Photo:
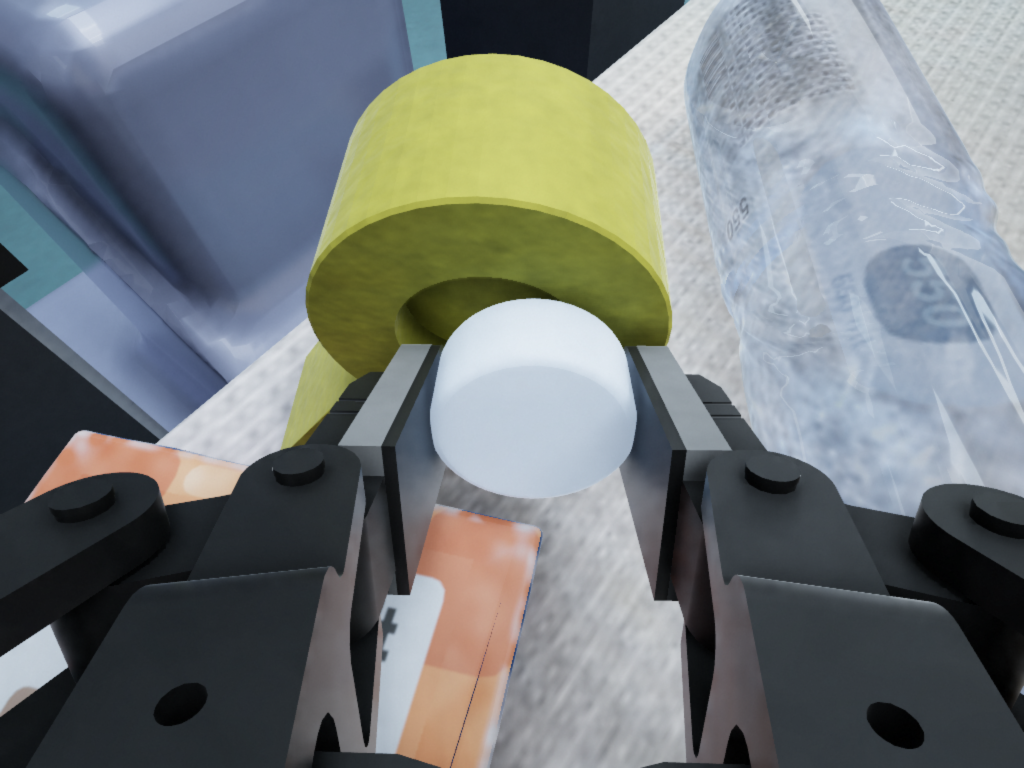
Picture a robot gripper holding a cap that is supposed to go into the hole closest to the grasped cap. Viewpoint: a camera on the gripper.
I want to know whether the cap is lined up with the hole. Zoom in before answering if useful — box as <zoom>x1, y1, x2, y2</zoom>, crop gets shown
<zoom>370, 120, 820, 570</zoom>
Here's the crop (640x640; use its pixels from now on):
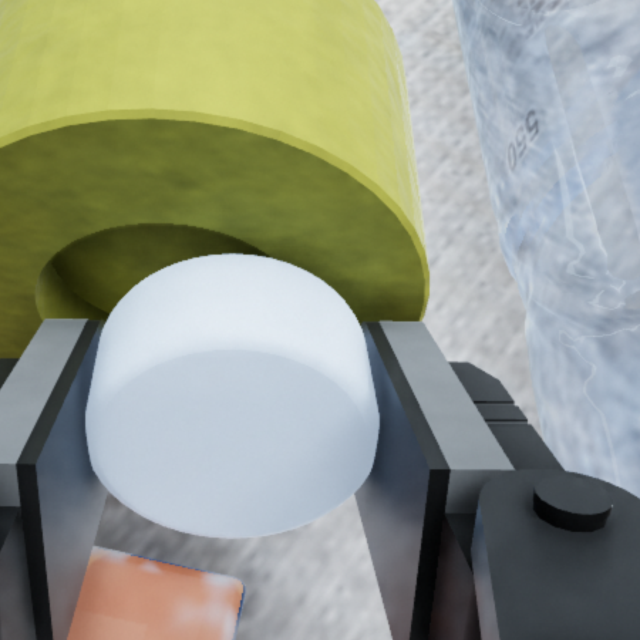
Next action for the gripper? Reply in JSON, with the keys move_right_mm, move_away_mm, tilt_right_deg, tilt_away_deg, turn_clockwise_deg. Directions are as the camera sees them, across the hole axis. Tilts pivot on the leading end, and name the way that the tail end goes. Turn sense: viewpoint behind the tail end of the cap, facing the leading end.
{"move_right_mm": -7.9, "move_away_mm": 0.0, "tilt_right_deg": 0, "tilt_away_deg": 17, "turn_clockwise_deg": 0}
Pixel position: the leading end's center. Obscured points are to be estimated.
(231, 360)
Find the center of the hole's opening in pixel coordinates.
(169, 312)
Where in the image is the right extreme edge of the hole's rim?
(301, 320)
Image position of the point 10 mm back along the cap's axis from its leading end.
(231, 419)
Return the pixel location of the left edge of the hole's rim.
(36, 305)
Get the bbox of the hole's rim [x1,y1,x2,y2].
[35, 223, 302, 381]
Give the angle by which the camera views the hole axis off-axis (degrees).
55°
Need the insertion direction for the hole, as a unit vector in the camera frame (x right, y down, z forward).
[0.05, -0.85, 0.52]
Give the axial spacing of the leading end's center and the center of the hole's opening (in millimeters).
6.4 mm
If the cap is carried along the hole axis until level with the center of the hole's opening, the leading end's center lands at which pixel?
(232, 316)
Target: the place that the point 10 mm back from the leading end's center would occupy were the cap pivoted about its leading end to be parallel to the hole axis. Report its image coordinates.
(228, 434)
